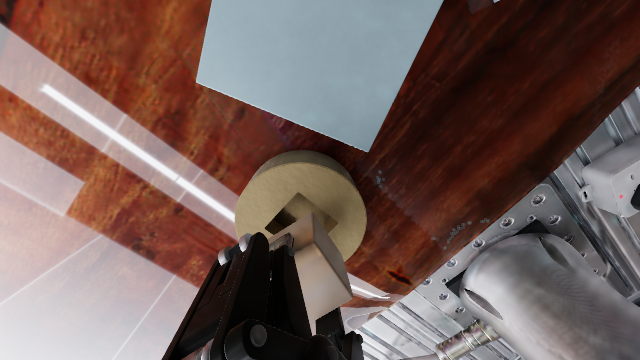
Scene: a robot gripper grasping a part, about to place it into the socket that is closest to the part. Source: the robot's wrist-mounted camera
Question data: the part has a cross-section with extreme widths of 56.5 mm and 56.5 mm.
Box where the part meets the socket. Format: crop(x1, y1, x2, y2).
crop(170, 140, 370, 340)
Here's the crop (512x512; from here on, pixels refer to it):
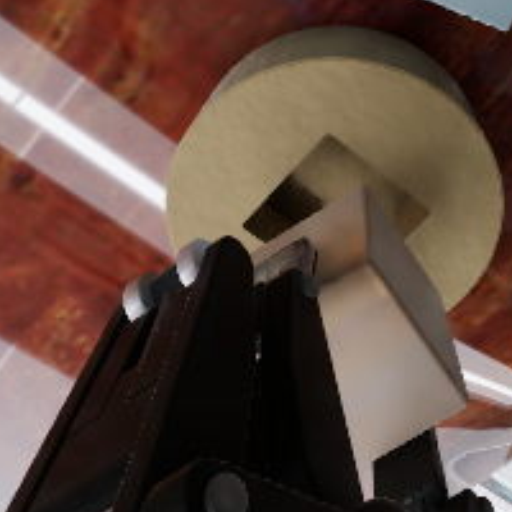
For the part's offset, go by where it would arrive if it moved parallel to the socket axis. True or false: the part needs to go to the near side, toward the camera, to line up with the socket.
True
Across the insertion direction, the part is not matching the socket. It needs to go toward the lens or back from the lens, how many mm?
Toward the lens, 8.8 mm.
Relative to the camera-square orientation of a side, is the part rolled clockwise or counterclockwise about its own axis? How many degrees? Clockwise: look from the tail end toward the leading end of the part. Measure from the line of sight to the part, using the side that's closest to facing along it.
Counterclockwise, 34 deg
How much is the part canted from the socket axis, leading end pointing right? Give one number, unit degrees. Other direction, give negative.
0
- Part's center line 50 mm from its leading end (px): (339, 363)
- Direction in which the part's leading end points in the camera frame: [-0.06, -0.22, 0.97]
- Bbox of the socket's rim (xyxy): [240, 131, 432, 297]
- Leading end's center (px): (342, 277)
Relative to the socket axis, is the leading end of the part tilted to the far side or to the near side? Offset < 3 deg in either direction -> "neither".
Far side
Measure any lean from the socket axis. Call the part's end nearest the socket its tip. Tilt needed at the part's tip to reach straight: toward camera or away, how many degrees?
Toward, 9°
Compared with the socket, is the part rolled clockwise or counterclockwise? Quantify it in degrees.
Clockwise, 17 deg
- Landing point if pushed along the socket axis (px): (343, 237)
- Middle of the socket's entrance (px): (336, 219)
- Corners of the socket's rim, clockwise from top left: (327, 131), (432, 212), (344, 297), (240, 226)
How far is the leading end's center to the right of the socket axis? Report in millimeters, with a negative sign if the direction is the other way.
3.2
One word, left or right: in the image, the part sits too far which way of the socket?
right
